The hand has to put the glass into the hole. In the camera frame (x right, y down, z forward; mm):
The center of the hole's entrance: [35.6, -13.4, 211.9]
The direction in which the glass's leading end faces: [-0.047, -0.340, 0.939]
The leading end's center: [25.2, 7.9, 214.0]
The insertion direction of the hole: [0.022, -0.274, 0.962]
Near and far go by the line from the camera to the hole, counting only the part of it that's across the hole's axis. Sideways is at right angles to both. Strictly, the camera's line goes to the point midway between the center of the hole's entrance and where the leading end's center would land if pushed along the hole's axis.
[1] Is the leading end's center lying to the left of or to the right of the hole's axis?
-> Left

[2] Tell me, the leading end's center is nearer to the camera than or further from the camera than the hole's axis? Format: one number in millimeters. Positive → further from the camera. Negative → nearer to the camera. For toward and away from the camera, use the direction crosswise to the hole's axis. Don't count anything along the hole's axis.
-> 14.8

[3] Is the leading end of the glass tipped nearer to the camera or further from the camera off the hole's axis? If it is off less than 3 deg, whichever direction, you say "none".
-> Nearer

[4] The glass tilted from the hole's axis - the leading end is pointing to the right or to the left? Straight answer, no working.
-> Left
